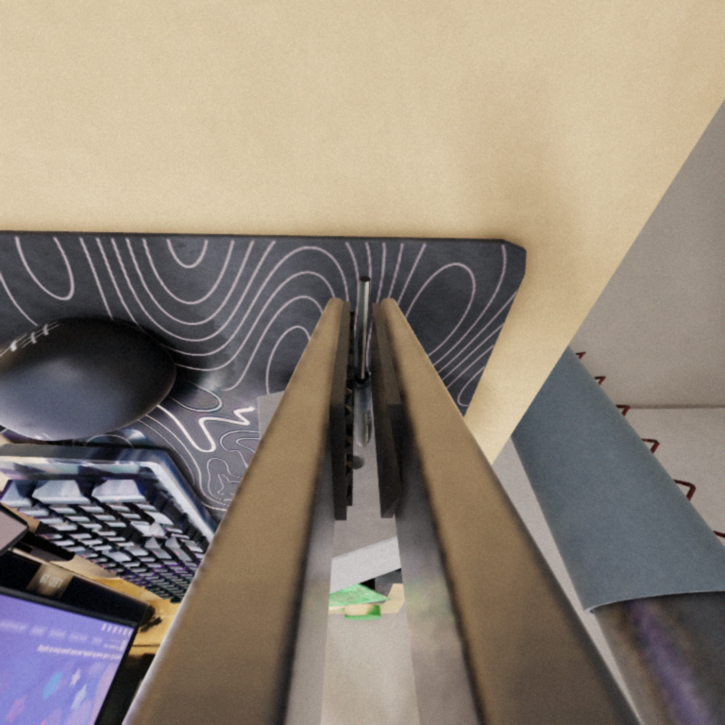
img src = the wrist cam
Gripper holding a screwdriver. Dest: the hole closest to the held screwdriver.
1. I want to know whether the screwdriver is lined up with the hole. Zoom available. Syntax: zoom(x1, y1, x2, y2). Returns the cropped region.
zoom(310, 400, 420, 510)
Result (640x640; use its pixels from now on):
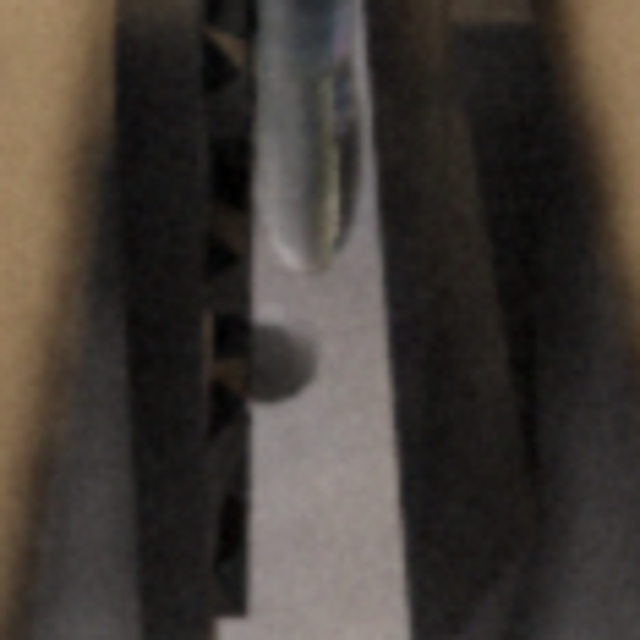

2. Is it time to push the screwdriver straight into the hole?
Not yet. Tilt the screwdriver's rear end 9° away from the camera, pivoting on its leading end. Shift the screwdriver 3.3 mm left and 3.0 mm towards the camera. Then push it straight in.
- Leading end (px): (309, 239)
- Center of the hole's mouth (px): (266, 352)
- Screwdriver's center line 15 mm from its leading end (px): (309, 141)
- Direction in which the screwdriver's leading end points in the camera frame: [0.00, 0.61, 0.79]
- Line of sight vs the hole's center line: 29°

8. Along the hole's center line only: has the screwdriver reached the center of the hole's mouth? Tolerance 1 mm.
No
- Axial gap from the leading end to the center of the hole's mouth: 9.7 mm
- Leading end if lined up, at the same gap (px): (263, 280)
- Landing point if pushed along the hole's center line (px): (310, 312)
